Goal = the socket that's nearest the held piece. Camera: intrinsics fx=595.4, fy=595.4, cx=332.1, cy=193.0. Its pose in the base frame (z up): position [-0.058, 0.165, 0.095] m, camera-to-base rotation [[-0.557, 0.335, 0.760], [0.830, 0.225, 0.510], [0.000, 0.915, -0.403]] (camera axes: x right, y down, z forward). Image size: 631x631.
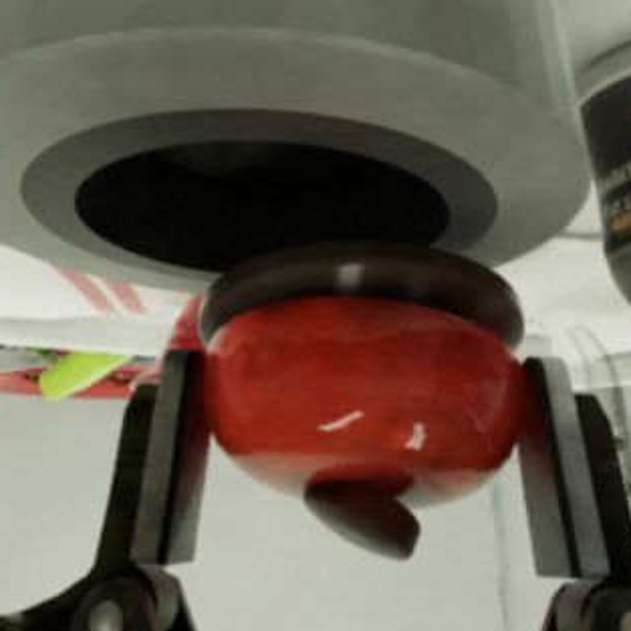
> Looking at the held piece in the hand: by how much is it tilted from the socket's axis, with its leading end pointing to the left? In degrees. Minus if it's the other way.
-1
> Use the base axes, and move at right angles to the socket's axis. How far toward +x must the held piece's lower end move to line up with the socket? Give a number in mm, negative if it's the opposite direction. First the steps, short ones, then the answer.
Move to the right ≈ -20.2 mm, along [-0.53, 0.85, 0.00]
Move further from the camera ≈ -20.2 mm, along [0.85, 0.53, 0.00]
x: -20.2 × -0.53 + -20.2 × 0.85 = -6.5 mm
Final answer: -6.5
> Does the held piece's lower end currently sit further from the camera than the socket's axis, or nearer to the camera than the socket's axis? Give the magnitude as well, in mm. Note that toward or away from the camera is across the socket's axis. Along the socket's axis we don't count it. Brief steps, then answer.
Leading end at [359, 324], socket at [267, 227]
Gap along the axis ≈ 15.8 mm
Pushed straight in, it lands at [358, 258]
Its miss has a component of 29.4 px further from the camera
Scale that way ≈ 1.45 px/mm
Offset = 29.4 / 1.45 = 20.3 mm
Final answer: 20.3 mm further
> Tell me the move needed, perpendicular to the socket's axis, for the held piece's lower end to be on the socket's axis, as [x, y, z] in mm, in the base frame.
[-6.3, -27.9, 0.0]
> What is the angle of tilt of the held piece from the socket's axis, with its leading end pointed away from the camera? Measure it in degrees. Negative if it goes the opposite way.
13
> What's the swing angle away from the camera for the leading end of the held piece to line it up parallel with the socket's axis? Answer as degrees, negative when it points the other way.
-13
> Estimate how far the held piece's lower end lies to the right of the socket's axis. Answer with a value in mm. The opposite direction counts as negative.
20.2
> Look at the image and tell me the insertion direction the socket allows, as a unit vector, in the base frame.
[0.00, 0.00, -1.00]
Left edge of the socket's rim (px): [86, 225]
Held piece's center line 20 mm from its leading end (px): [360, 413]
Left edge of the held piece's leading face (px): [201, 319]
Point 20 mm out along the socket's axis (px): [263, 324]
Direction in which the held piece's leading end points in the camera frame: [0.02, -0.80, 0.60]
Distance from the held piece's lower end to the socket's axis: 28.6 mm
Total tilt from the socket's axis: 13°
